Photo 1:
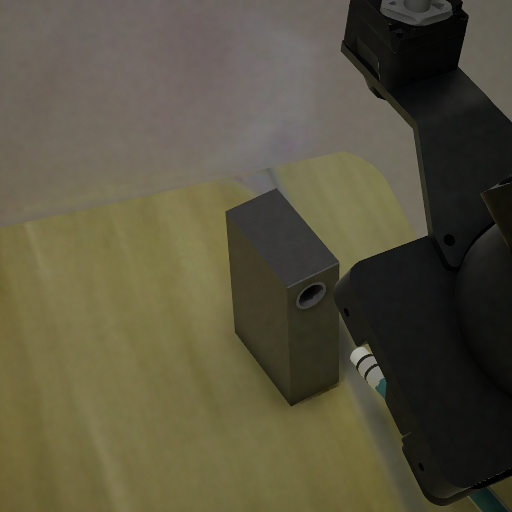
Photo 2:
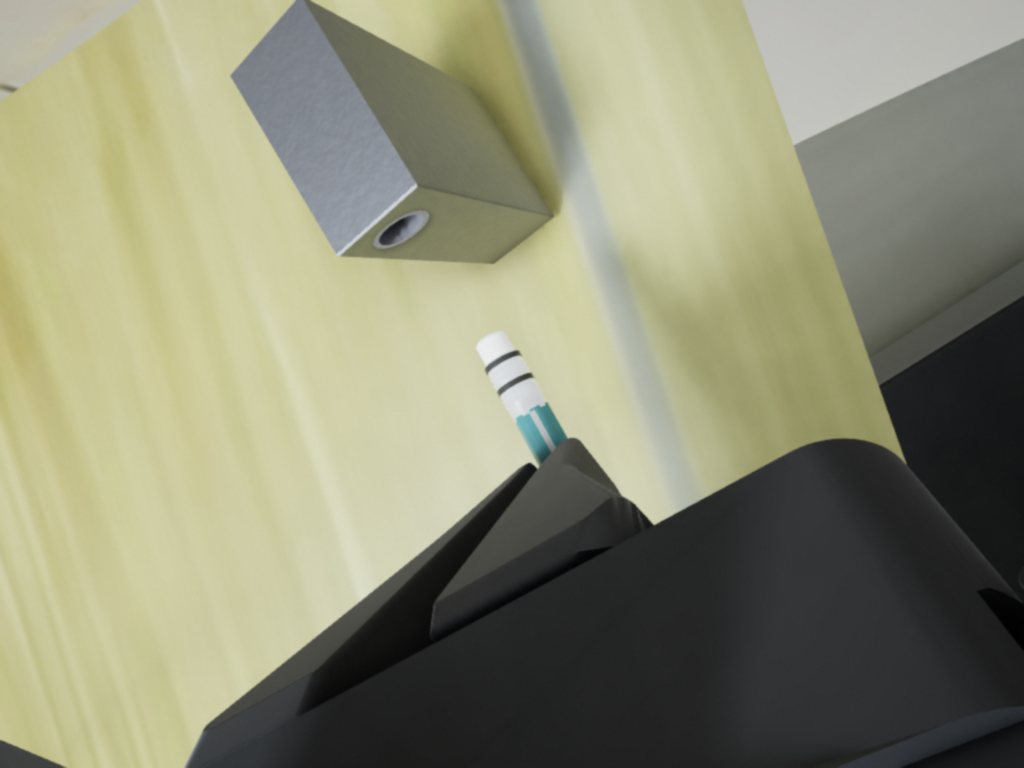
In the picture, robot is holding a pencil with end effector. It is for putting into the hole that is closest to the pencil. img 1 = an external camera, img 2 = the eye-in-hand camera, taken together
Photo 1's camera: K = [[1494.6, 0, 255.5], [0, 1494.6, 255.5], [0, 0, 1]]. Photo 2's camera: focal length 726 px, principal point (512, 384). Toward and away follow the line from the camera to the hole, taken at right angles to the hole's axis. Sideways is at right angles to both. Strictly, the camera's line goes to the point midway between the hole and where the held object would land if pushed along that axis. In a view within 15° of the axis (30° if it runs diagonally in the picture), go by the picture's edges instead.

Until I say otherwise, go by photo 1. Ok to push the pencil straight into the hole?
Not yet. Tilt the pencil's rear end 4.6 degrees away from the camera, pivoting on its leading end. Move the pencil 5.2 mm toward the camera. Then guide it straight in.
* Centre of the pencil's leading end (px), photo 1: (357, 353)
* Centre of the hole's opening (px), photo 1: (311, 295)
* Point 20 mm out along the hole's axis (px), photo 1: (341, 333)
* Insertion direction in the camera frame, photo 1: [-0.51, -0.64, 0.58]
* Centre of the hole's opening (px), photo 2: (401, 230)
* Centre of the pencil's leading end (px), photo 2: (489, 338)
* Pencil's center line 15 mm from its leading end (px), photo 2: (525, 403)
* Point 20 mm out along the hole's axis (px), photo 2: (453, 314)
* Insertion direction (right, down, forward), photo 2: [-0.52, -0.85, 0.11]
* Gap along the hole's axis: 27.0 mm
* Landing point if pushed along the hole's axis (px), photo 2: (420, 226)
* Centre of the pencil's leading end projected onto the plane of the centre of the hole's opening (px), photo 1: (315, 302)

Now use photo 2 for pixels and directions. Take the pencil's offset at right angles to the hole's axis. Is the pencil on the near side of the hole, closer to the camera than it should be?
No

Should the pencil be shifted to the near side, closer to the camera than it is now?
Yes

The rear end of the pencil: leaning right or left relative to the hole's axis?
Left

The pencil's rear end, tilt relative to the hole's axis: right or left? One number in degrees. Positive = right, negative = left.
-2.2
